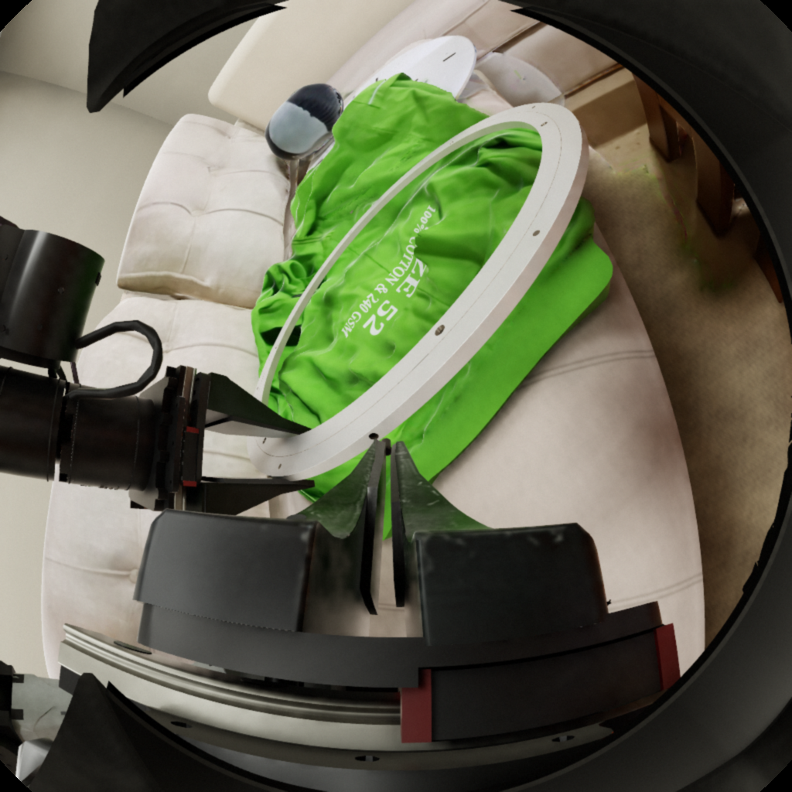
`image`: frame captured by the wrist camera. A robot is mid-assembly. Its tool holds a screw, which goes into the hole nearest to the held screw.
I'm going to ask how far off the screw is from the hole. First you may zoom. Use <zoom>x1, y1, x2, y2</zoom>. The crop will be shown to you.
<zoom>340, 390, 440, 490</zoom>
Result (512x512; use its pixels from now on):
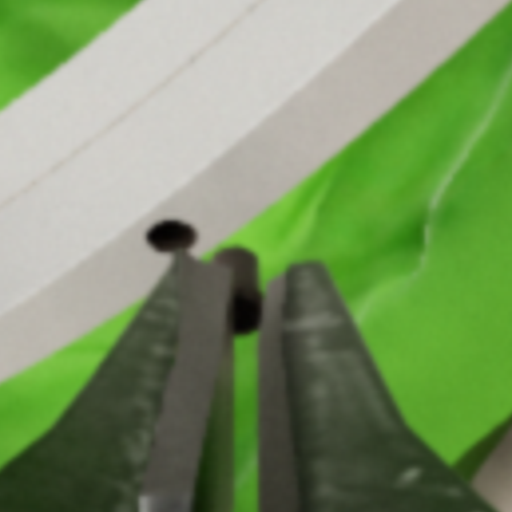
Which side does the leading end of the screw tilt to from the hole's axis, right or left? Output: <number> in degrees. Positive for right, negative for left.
0
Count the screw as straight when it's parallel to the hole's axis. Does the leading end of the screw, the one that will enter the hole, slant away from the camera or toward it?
away
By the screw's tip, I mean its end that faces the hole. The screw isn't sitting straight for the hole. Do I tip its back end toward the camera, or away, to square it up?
Away
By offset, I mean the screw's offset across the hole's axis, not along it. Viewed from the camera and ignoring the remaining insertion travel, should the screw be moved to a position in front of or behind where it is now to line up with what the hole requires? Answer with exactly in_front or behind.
behind
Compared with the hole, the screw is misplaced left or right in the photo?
Right
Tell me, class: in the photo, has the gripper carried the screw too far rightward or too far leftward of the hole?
It has carried it too far rightward.
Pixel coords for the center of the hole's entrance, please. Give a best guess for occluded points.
[171, 237]
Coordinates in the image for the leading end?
[234, 265]
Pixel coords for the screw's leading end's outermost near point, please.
[234, 245]
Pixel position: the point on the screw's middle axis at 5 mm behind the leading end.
[236, 301]
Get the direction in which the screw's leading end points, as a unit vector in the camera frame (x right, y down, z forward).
[-0.05, -0.49, 0.87]
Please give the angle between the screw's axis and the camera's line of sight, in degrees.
37 degrees
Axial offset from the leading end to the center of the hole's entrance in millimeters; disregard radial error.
5.5 mm
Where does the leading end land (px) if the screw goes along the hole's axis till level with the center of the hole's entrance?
[233, 216]
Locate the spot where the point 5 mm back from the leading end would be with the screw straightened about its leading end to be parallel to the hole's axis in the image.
[235, 312]
